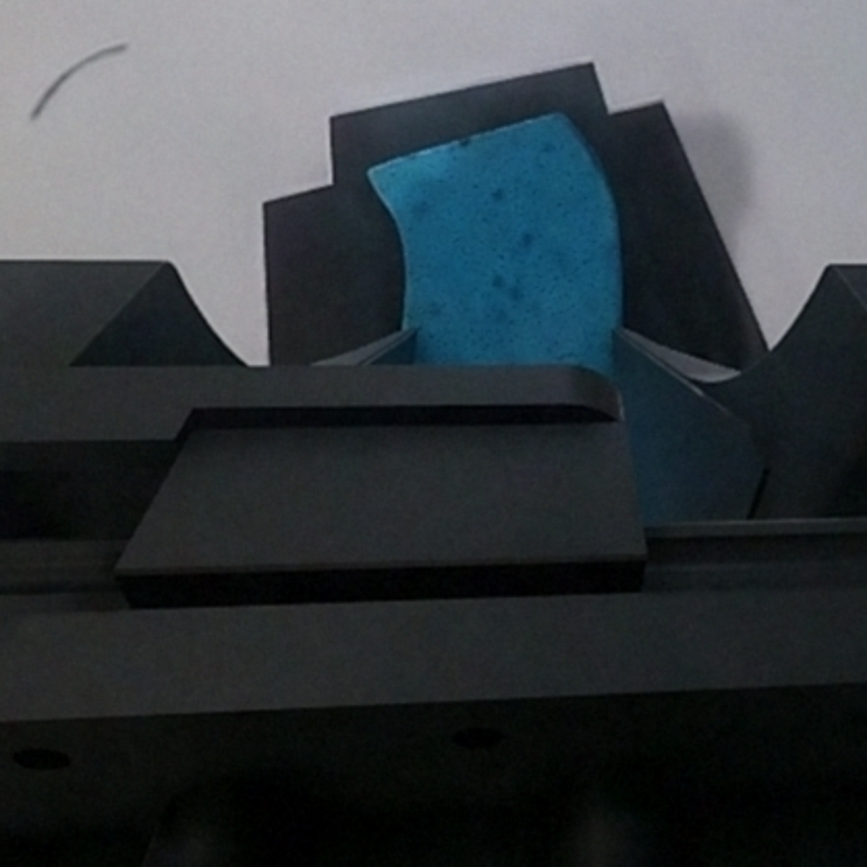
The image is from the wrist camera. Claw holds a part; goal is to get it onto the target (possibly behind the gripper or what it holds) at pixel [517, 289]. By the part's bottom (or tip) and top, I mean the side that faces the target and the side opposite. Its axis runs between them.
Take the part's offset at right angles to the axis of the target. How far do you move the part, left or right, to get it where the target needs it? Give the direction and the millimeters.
1.7 mm right
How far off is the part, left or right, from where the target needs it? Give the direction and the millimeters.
1.7 mm left
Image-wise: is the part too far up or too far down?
Too far down
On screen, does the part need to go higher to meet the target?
Yes
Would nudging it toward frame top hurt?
No
